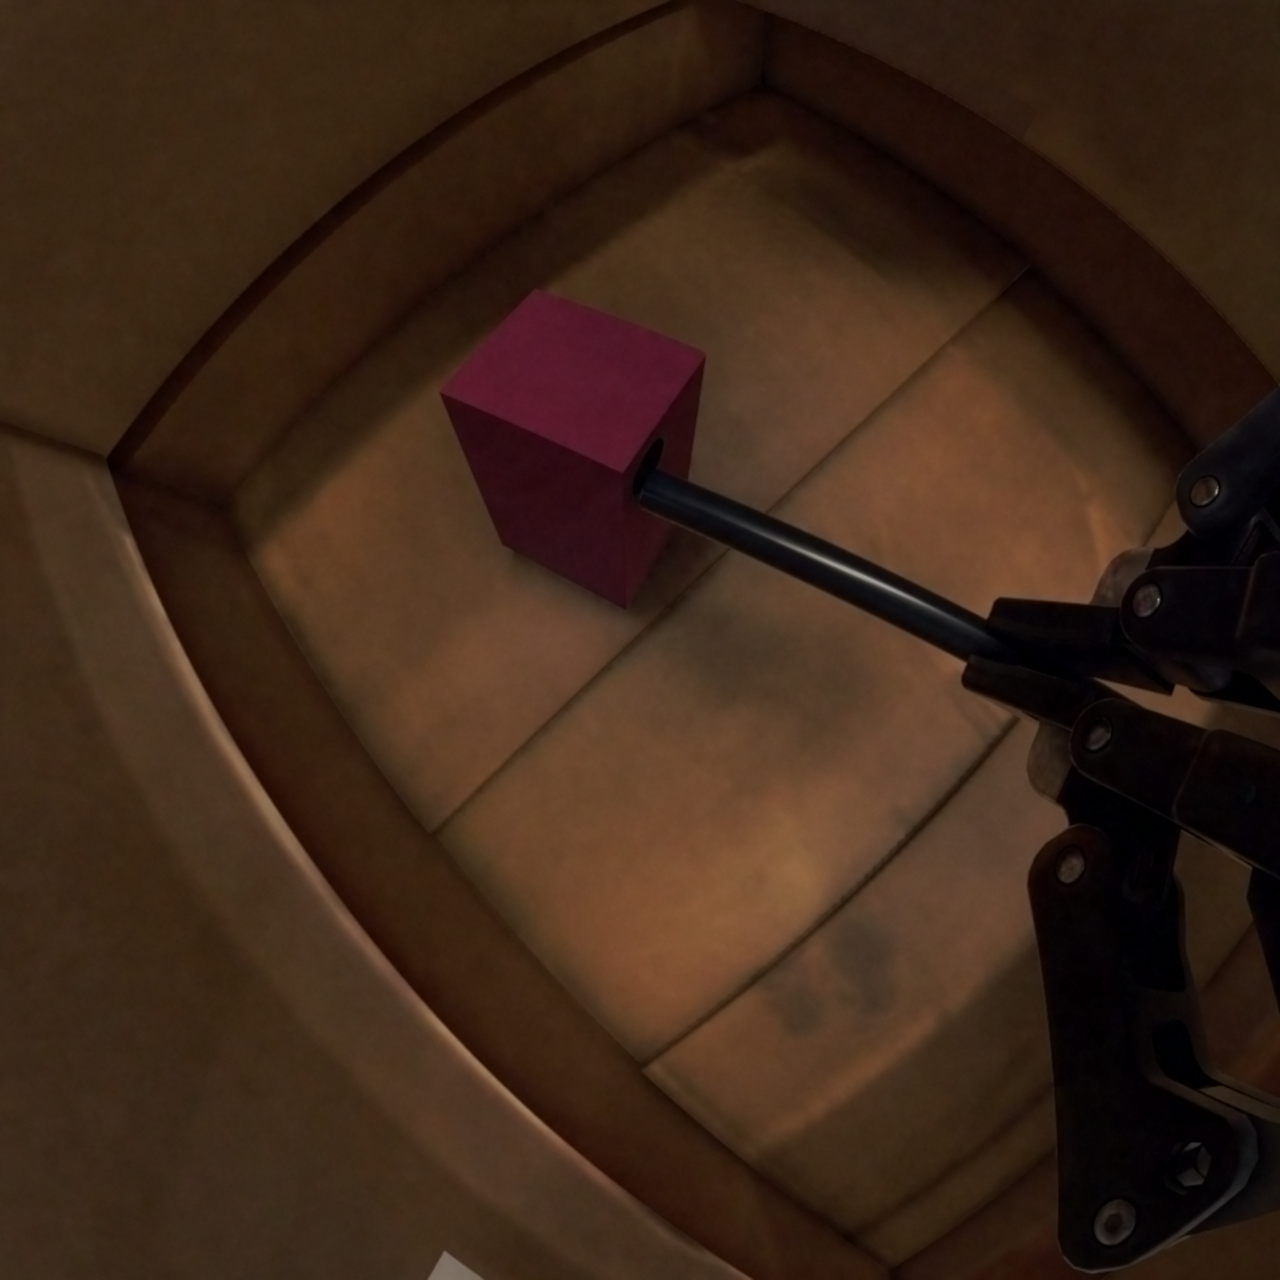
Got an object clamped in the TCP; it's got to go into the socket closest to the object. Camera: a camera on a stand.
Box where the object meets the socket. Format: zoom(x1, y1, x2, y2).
zoom(580, 360, 810, 590)
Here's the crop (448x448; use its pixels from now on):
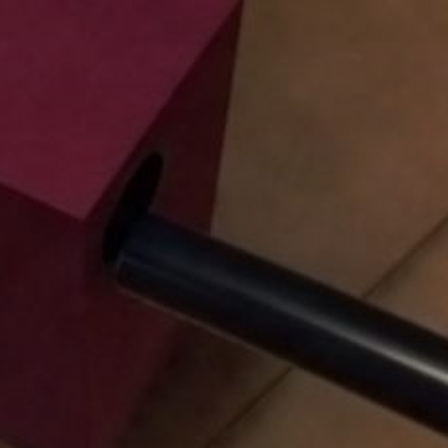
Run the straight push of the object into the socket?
No. Swing the object's rear end 3° toward the bottom of the picture and 8° to the far side, pivoting on its leading end. Move the object 4 mm toward the top of the picture. Then push it straight in.
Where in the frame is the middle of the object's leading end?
[135, 250]
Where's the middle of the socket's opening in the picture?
[133, 207]
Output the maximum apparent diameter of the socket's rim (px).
124 px
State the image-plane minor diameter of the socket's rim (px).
31 px
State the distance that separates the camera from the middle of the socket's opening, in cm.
14.5 cm
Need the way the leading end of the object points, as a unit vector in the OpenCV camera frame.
[-0.85, -0.44, 0.29]
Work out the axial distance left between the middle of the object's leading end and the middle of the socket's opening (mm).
3 mm
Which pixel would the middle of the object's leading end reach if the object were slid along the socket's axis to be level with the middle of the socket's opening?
[115, 240]
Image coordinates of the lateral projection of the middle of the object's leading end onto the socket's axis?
[154, 217]
